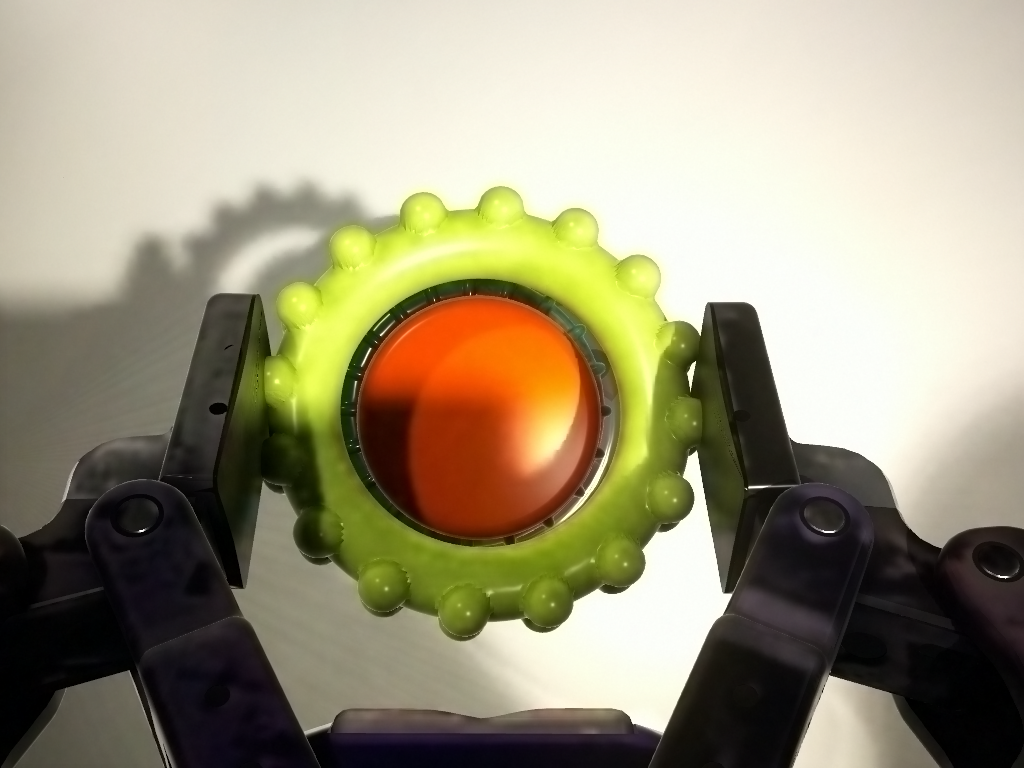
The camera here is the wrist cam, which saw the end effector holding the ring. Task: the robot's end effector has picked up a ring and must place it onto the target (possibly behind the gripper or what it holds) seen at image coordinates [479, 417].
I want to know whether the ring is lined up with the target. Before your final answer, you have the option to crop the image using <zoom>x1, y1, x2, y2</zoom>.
<zoom>130, 80, 760, 710</zoom>
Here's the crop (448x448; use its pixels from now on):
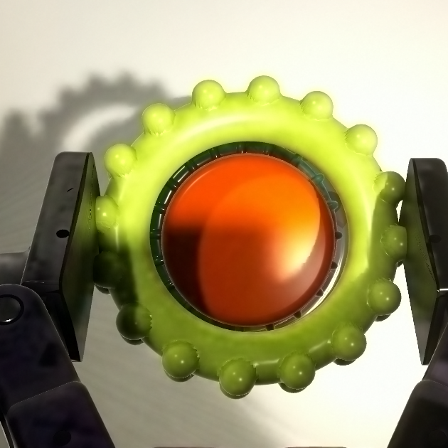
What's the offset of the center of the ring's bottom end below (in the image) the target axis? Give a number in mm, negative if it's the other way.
0.1
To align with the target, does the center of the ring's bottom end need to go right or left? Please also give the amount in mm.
0.0 mm
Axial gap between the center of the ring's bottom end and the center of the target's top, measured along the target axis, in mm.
Can't tell exactly when looking along the axis: roughly 7 to 28 mm. A side view would help.
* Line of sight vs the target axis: 1.4 deg
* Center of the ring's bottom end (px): [249, 241]
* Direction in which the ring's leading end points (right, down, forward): [-0.05, 0.26, 0.97]
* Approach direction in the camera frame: [-0.04, 0.00, 1.00]
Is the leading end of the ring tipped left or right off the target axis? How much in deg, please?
Left, 0.7 deg
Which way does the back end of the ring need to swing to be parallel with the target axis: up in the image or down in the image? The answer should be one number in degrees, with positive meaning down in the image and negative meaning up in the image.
14.6
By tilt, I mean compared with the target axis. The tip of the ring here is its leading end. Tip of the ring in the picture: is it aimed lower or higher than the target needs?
lower
